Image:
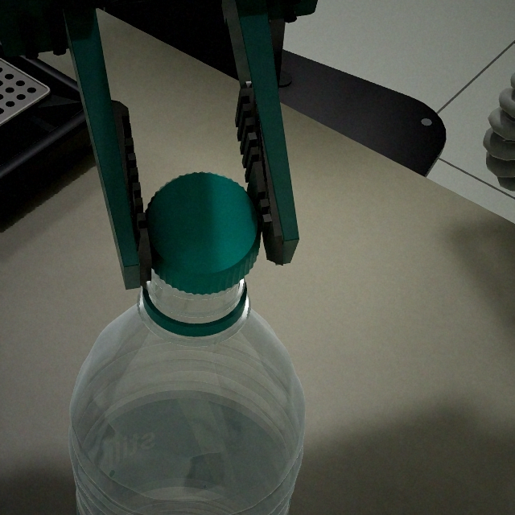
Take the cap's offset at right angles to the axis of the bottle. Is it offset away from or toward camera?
Toward
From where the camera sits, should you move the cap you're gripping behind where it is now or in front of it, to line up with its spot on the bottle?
Behind
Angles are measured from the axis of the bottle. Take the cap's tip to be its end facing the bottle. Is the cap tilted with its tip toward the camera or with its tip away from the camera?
It's tilted 21° with its tip away from the camera.
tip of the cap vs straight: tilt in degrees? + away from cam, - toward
+21°
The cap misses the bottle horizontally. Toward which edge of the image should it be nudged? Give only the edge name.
left
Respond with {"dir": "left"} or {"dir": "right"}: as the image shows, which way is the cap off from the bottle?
{"dir": "right"}
